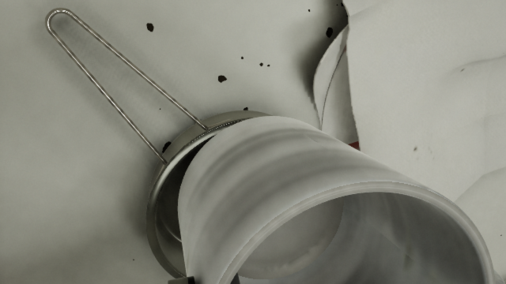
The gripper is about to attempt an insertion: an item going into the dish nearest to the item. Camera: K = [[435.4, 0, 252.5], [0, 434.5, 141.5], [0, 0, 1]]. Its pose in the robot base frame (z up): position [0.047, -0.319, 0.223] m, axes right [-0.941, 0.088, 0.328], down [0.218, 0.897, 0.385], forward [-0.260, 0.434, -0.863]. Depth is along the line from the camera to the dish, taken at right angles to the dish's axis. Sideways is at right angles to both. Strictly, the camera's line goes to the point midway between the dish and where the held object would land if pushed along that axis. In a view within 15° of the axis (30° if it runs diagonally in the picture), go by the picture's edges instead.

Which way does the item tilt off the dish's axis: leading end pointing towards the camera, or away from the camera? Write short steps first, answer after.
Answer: Leading end at (267,202)
50 mm back along its center line: (302,251)
If it were straight, that would be at (315,271)
The difference has a component of 21.5 px towards the camera
At about 1.99 px/mm, that's 21.5 / 1.99 = 10.8 mm
Its tail end leans asin(10.8 / 50) = 12° that way, so its leading end points away from the camera
Answer: Away
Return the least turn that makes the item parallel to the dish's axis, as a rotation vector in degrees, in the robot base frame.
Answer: [-11, -5, 0]
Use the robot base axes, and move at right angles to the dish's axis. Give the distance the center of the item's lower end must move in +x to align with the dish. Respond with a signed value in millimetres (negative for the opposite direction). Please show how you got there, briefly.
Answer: Move right ≈ -9.9 mm, along [-0.92, -0.38, 0.00]
Move away from the camera ≈ 7.0 mm, along [-0.38, 0.92, 0.00]
x: -9.9 × -0.92 + 7.0 × -0.38 = 6.4 mm
Answer: 6.4
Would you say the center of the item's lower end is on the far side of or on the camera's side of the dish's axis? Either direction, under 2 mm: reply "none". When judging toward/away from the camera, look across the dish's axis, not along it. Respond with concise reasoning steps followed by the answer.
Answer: Leading end at (267,202), dish at (248,212)
Gap along the axis ≈ 10.8 mm
Pushed straight in, it lands at (259,191)
Its miss has a component of 11.6 px towards the camera
Scale that way ≈ 1.65 px/mm
Offset = 11.6 / 1.65 = 7.0 mm
Answer: Camera's side
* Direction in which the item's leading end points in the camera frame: [-0.22, -0.22, 0.95]
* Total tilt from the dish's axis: 12°
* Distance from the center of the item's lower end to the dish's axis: 12.1 mm
